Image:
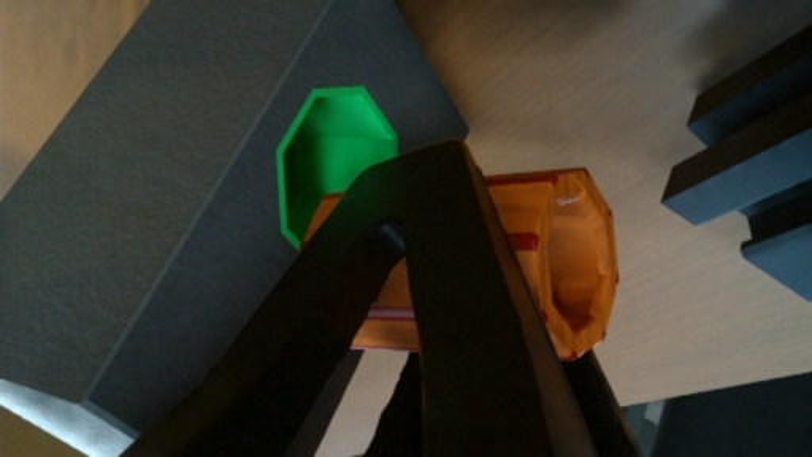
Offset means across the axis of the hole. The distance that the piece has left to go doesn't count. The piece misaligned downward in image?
Yes

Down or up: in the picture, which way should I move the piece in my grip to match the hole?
up

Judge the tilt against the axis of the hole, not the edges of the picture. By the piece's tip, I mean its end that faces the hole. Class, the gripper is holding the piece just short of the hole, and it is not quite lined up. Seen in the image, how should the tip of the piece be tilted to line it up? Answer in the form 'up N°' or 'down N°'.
up 7°

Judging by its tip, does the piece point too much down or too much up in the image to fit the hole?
down

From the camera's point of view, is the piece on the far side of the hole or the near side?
The near side
